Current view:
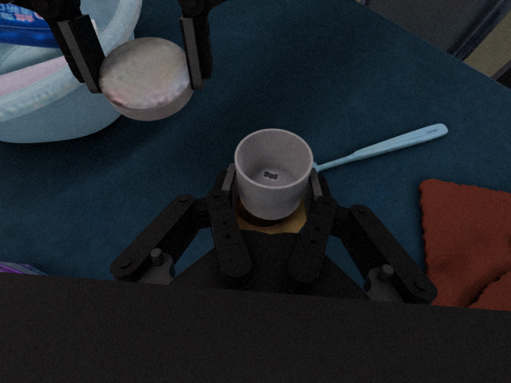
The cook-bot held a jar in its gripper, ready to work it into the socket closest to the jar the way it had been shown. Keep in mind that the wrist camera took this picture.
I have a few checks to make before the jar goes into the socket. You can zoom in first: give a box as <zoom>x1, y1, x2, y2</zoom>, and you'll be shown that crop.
<zoom>200, 110, 340, 250</zoom>
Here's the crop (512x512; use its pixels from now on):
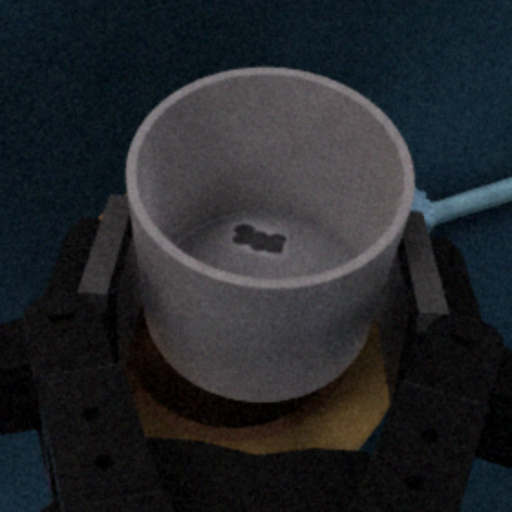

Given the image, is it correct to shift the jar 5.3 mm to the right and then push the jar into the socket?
Not yet. That move goes the wrong way. Tilt the jar's upper end 11 degrees nearer to the camera, pivoting on its bottom. Shift the jar 5.3 mm to the left. Then slide it straight in.

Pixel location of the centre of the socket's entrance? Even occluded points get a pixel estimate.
[231, 316]

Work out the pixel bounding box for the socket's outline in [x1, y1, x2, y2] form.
[118, 215, 344, 428]

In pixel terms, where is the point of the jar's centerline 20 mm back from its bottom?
[262, 250]

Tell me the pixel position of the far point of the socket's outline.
[244, 215]

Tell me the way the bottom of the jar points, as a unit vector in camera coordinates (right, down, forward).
[0.00, 0.54, 0.84]

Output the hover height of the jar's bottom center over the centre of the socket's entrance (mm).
8.1

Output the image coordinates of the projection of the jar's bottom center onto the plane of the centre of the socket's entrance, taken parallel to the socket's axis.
[255, 317]
